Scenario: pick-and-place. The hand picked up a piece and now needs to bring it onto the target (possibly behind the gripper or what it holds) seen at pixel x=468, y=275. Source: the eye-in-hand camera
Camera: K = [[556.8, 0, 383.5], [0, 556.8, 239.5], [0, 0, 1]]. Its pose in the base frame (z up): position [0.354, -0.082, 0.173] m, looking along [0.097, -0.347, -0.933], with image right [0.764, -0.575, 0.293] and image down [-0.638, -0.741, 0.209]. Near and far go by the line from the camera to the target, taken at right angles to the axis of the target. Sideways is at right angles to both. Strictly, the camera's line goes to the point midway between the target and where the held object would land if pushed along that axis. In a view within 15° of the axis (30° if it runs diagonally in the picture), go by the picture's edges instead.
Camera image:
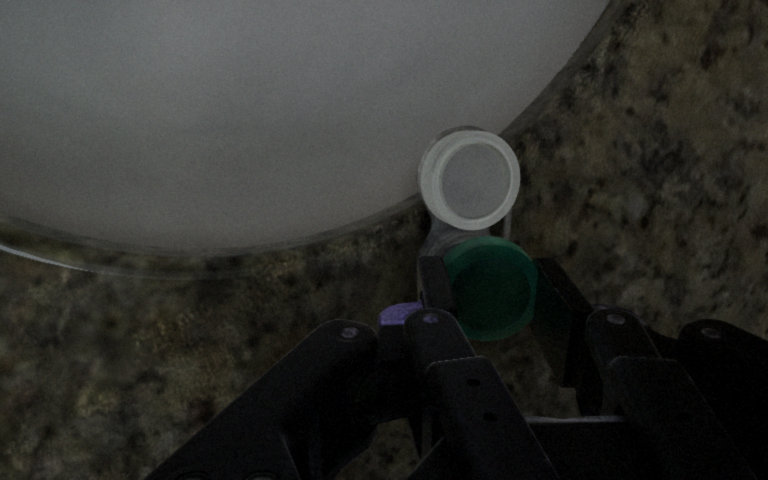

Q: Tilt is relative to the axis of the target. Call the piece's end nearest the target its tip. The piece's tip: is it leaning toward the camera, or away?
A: away

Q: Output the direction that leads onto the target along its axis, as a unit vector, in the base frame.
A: [0.00, 0.00, -1.00]

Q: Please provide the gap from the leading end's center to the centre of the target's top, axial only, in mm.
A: 10.3

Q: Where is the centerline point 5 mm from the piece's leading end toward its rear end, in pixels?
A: (487, 289)

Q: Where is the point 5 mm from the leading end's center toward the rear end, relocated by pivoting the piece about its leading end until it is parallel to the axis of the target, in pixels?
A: (492, 287)

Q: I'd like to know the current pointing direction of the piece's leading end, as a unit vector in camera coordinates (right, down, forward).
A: [-0.01, -0.33, 0.94]

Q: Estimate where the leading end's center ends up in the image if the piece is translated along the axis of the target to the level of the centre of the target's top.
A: (469, 274)

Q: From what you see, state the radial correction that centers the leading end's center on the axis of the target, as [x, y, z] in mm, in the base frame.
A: [-0.6, -0.1, 0.0]

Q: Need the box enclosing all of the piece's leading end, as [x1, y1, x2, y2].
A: [434, 235, 534, 327]

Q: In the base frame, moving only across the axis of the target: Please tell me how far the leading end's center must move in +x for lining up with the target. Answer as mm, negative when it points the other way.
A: -0.6

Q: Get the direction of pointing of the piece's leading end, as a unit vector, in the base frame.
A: [0.30, -0.07, -0.95]

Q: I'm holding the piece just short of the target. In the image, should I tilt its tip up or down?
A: Down

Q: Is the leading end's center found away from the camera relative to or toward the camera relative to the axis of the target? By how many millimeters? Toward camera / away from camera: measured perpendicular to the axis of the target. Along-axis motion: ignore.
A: 0.1 mm away
